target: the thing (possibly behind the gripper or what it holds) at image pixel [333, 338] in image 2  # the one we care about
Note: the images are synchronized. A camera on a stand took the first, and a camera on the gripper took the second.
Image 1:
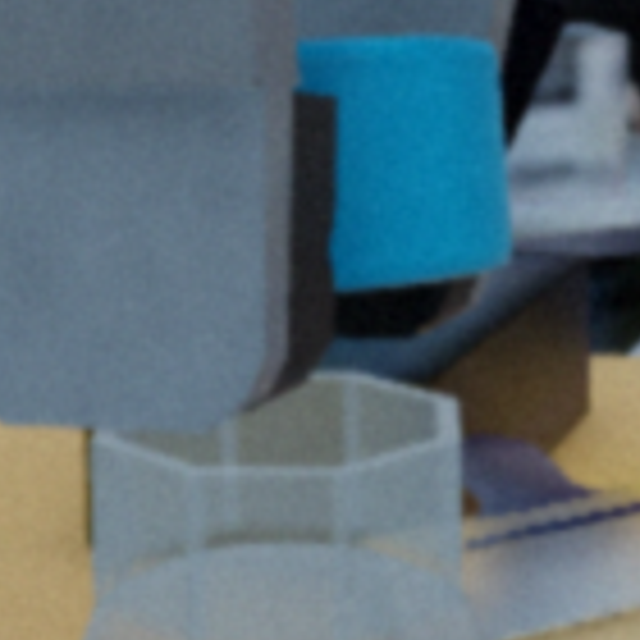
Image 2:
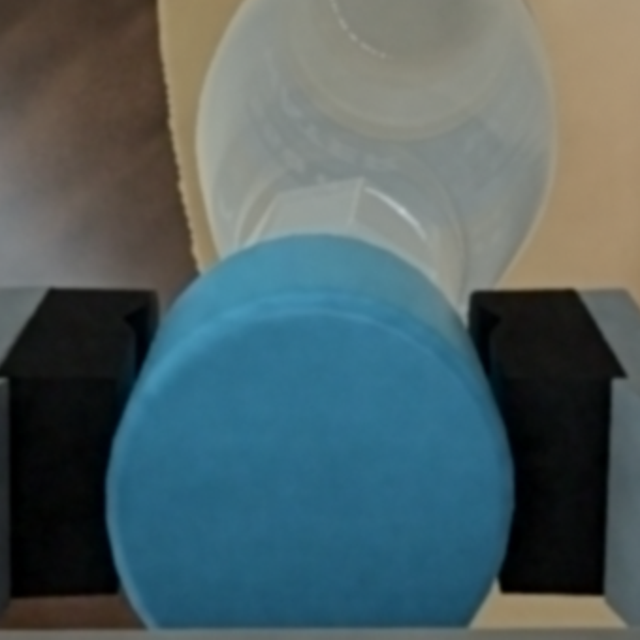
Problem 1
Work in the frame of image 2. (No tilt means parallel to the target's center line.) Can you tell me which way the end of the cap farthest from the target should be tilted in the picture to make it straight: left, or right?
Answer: Left
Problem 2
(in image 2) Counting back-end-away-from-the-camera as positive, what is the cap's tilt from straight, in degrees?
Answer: -7 degrees
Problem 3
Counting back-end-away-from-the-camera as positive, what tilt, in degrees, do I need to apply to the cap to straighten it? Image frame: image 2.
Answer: 7 degrees
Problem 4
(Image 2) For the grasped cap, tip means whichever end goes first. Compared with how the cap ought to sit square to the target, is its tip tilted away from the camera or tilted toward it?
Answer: Away from the camera
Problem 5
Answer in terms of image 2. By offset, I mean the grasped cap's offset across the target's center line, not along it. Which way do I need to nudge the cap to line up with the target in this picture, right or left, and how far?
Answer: Right, 0.7 mm
